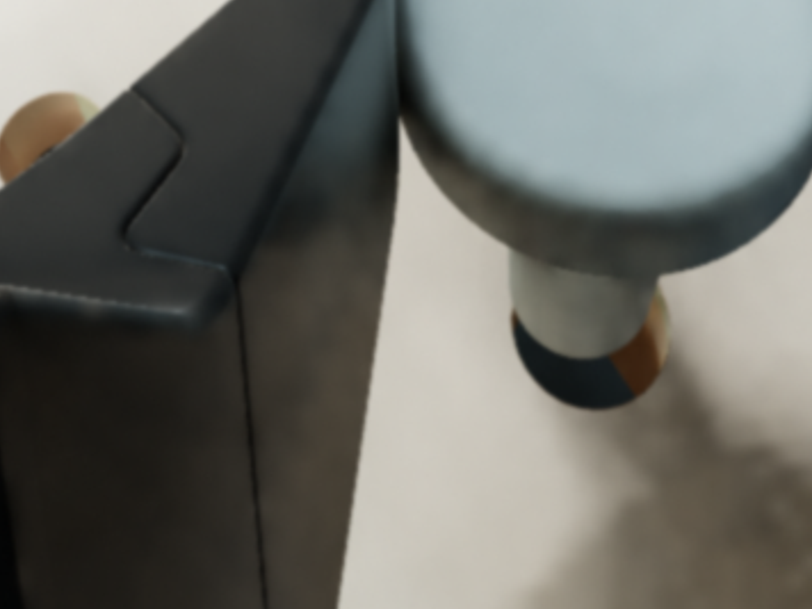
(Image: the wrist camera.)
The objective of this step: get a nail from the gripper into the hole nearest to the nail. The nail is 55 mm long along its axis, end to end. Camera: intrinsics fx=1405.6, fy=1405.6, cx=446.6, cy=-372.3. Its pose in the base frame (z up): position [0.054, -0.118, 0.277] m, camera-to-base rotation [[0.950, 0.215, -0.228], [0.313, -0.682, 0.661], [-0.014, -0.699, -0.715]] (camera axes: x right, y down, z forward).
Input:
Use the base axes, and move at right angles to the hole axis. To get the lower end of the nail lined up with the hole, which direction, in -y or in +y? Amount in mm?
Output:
-y, 1.4 mm
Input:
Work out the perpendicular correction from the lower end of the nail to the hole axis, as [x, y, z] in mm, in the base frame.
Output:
[1.8, -1.4, 0.0]
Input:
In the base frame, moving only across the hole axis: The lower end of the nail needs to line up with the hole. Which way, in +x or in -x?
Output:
+x
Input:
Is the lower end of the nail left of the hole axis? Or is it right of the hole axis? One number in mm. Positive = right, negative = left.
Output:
-1.6
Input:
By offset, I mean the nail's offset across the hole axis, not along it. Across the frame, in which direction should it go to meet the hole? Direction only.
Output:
right
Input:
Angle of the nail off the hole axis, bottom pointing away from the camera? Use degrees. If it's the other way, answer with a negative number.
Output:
-1.0
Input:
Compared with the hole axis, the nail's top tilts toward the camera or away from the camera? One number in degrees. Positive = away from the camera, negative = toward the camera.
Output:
+1.0
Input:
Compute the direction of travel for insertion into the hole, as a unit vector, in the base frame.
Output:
[0.00, 0.00, -1.00]
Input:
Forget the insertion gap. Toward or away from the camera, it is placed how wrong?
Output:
Too far away from the camera
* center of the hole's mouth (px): (590, 322)
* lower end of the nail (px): (580, 283)
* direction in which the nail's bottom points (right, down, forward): [0.02, 0.71, 0.70]
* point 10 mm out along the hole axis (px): (597, 286)
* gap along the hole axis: 5.3 mm
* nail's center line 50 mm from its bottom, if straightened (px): (617, 34)
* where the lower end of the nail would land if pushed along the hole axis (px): (577, 302)
